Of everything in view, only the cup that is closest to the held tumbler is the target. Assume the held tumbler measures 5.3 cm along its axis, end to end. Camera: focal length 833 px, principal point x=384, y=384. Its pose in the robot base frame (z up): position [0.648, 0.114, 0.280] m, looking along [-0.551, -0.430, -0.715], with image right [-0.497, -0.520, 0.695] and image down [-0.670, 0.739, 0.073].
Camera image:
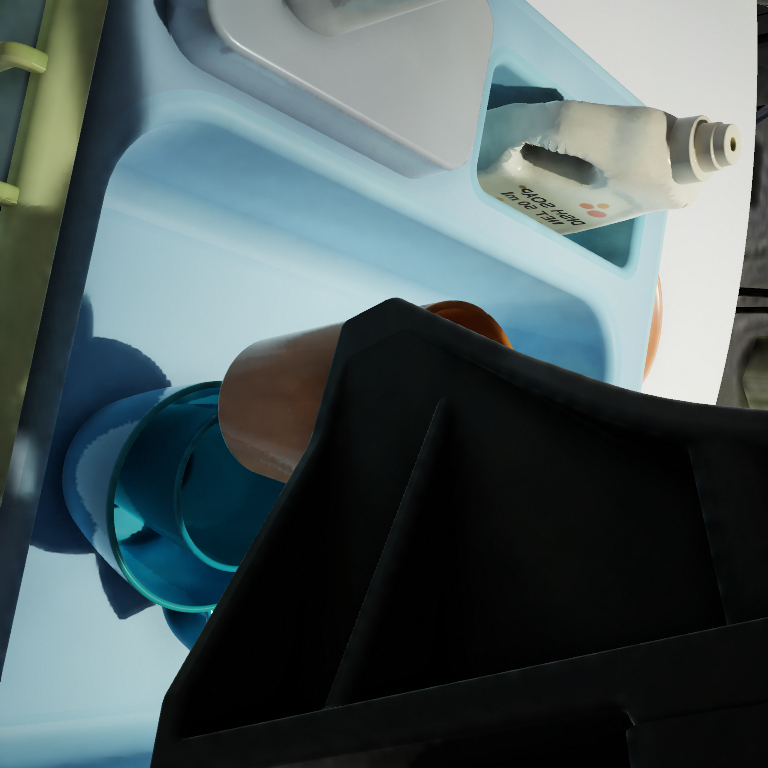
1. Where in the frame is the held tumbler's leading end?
x=272, y=406
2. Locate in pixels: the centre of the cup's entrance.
x=251, y=487
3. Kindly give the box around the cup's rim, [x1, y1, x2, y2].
[181, 409, 312, 566]
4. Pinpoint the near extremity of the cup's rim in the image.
x=183, y=475
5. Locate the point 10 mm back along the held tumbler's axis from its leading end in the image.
x=302, y=408
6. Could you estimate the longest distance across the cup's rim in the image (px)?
160 px
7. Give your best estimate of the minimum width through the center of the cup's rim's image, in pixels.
127 px
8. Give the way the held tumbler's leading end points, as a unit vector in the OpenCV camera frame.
[-0.72, -0.01, 0.69]
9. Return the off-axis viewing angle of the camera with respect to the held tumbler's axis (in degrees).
39°
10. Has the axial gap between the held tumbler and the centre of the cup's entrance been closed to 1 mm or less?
no
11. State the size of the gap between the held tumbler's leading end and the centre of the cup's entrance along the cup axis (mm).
16.0 mm
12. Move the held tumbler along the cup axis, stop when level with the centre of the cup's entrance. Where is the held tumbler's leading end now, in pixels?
x=231, y=400
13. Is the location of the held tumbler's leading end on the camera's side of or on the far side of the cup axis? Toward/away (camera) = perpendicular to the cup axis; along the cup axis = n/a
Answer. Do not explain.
camera's side
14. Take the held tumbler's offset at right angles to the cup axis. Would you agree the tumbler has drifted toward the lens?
Yes
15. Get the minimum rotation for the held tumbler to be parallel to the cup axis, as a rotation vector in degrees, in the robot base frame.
[-4, -1, 0]
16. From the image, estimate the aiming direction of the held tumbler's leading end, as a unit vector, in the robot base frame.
[-0.01, 0.07, -1.00]
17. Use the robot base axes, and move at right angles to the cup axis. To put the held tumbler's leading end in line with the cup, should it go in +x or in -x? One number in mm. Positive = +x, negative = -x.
-19.1
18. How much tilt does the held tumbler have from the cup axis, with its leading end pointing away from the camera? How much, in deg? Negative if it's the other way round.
-1
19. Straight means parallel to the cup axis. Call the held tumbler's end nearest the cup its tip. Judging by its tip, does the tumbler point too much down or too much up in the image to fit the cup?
down
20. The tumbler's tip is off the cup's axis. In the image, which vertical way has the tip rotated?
Down
